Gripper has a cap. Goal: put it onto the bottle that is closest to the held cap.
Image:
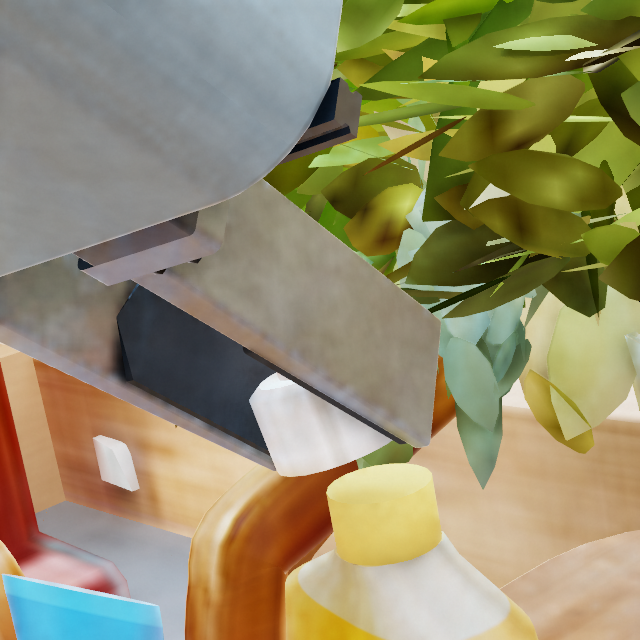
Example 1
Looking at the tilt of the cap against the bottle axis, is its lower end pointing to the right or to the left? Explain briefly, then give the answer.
Lower end at (342, 445)
10 mm back along its center line: (326, 404)
If it were straight, that would be at (334, 403)
The difference has a component of 8.5 px to the left
At about 4.57 px/mm, that's 8.5 / 4.57 = 1.9 mm
Its rear end leans asin(1.9 / 10) = 11° that way, so its lower end points to the right
So: Right

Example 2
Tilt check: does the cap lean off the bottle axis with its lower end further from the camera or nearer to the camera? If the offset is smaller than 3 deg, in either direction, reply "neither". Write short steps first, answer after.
If it were straight, the cap would be seen about 72° from end-on
It's seen about 76° from end-on
Its rear end leans 76 - 72 = 4° further from the camera, so its lower end points nearer to the camera
So: Nearer

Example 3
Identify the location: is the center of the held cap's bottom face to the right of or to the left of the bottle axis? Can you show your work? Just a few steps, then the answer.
Lower end at (342, 445), bottle at (379, 483)
Gap along the axis ≈ 15.6 mm
Pushed straight on, it lands at (354, 511)
Its miss has a component of 28.9 px to the left
Scale that way ≈ 4.38 px/mm
Offset = 28.9 / 4.38 = 6.6 mm
So: Left

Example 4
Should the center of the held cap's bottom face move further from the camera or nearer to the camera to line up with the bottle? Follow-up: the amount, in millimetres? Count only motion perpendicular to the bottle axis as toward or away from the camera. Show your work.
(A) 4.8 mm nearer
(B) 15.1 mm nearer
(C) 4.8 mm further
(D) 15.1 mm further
Lower end at (342, 445), bottle at (379, 483)
Gap along the axis ≈ 15.6 mm
Pushed straight on, it lands at (354, 511)
Its miss has a component of 23.6 px nearer to the camera
Scale that way ≈ 1.56 px/mm
Offset = 23.6 / 1.56 = 15.1 mm
So: D
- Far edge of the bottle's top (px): (375, 465)
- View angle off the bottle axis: 70 deg
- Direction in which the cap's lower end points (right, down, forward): [0.36, 0.92, 0.15]
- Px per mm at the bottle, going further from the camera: 1.5
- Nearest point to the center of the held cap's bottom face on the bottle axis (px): (367, 420)
